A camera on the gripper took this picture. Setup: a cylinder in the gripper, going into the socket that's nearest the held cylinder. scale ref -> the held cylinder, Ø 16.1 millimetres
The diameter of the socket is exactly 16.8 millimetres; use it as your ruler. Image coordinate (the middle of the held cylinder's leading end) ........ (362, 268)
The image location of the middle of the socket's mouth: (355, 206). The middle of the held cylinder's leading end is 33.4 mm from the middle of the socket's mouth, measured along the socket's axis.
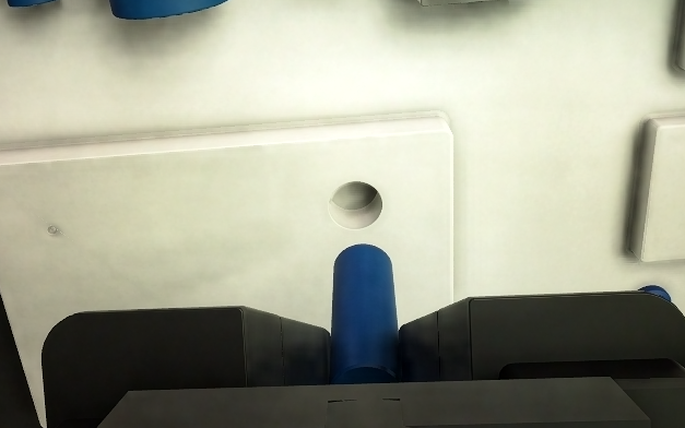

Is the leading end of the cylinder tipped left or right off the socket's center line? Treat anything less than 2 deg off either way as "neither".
Right
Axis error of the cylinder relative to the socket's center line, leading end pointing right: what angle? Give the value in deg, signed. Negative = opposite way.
4
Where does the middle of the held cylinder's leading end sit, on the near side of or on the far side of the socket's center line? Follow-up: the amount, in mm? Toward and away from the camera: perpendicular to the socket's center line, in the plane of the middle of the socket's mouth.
Far side, 2 mm
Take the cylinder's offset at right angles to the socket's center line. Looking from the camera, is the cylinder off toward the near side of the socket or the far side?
Far side
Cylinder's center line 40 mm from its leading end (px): (365, 366)
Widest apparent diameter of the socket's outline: 53 px
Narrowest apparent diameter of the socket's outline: 47 px
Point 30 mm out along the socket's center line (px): (362, 255)
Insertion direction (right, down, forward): [-0.03, -0.41, 0.91]
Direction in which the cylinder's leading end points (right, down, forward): [0.04, -0.43, 0.90]
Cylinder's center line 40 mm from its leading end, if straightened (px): (377, 363)
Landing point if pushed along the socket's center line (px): (354, 212)
